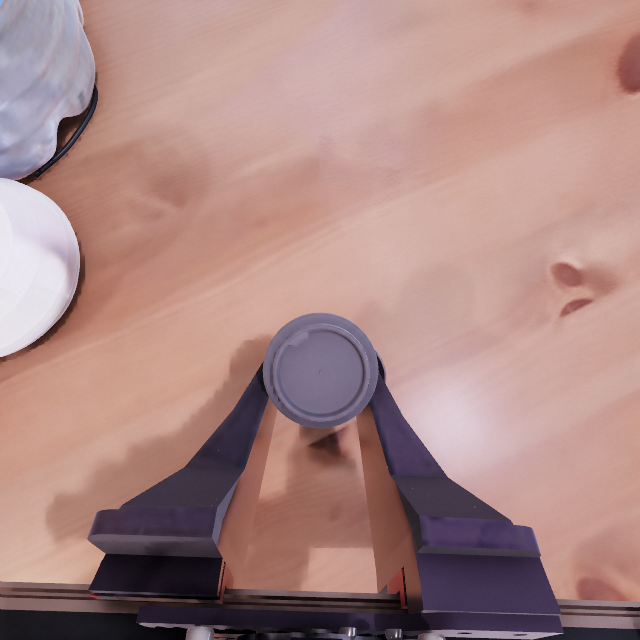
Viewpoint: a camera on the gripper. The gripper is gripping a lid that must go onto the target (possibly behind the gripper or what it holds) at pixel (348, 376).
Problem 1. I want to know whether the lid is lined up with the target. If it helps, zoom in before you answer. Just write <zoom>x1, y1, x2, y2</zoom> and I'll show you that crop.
<zoom>170, 220, 430, 480</zoom>
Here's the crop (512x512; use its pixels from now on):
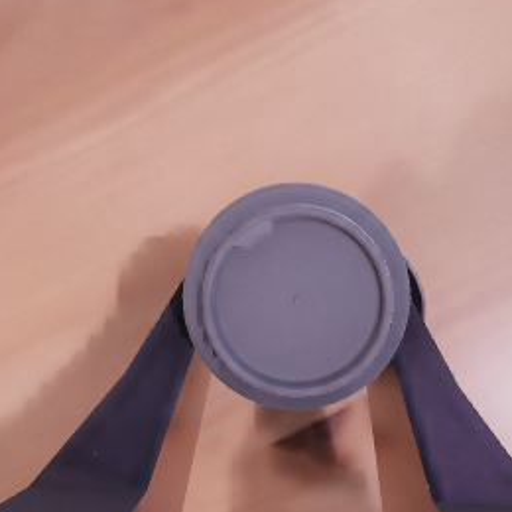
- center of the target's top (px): [350, 308]
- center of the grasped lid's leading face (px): [296, 294]
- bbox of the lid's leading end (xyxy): [184, 182, 407, 405]
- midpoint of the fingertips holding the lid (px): [294, 253]
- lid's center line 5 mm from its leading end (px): [297, 299]
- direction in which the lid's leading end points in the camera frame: [-0.03, -0.03, 1.00]

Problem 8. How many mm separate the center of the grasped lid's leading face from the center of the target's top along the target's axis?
Can't tell exactly from nearly end-on: about 28 to 46 mm. A look from the side would settle it.
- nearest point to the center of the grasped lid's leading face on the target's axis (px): [365, 293]
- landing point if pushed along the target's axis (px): [295, 308]

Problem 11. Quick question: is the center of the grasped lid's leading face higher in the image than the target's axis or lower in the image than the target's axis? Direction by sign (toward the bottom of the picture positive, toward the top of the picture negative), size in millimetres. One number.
0

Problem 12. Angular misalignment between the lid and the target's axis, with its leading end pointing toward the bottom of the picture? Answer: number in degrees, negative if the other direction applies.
-13

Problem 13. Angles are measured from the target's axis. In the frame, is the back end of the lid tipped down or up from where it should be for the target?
down

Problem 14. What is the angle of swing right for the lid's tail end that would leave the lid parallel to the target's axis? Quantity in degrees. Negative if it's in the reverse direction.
-1

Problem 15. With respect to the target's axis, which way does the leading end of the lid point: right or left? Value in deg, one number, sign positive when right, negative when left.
-1
